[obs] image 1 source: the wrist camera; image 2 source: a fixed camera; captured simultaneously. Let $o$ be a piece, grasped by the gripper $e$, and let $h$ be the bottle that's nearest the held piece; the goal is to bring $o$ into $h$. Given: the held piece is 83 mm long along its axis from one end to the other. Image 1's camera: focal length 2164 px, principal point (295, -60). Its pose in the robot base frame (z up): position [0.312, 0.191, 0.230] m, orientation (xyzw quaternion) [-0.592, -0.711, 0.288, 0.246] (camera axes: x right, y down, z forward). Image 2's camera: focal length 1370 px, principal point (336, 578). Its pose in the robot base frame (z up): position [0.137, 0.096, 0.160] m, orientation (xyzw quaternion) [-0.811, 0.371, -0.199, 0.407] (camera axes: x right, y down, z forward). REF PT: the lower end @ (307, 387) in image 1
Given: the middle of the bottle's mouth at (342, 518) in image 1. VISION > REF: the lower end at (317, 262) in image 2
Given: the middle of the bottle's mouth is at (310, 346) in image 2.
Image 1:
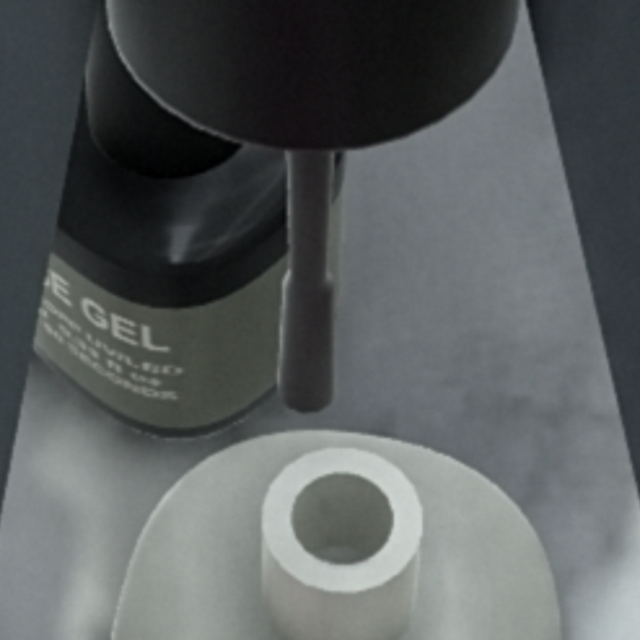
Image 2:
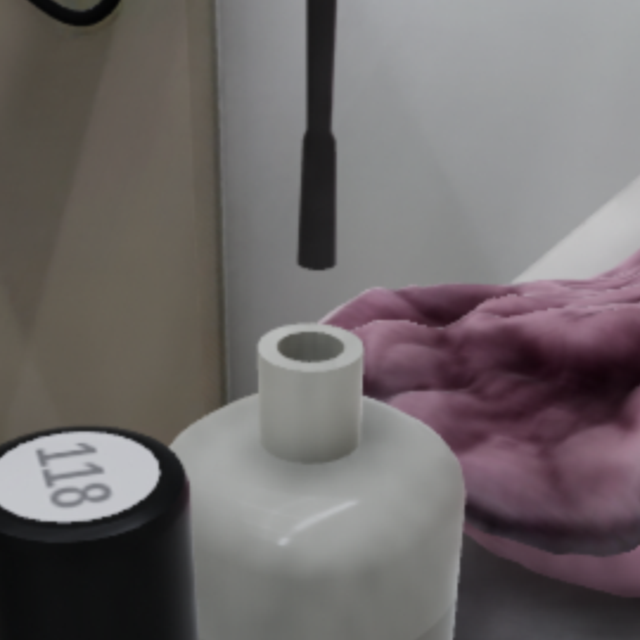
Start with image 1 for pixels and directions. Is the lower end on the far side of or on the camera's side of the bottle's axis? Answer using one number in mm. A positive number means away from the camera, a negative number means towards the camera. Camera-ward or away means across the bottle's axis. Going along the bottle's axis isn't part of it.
3.2
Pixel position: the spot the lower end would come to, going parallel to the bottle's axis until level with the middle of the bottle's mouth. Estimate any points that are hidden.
(305, 476)
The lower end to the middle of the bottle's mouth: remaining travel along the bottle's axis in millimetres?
11.2 mm
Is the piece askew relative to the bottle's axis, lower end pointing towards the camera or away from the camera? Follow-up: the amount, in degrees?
0°
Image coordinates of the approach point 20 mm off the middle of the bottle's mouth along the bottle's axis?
(350, 355)
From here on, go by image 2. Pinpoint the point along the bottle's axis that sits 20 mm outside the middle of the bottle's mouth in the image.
(312, 158)
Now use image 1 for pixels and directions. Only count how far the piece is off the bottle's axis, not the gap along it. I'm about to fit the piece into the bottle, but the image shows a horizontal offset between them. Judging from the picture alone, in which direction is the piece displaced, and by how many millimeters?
Left, 2.7 mm.
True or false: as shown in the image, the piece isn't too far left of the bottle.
False
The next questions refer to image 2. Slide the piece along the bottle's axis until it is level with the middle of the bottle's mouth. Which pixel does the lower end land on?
(315, 365)
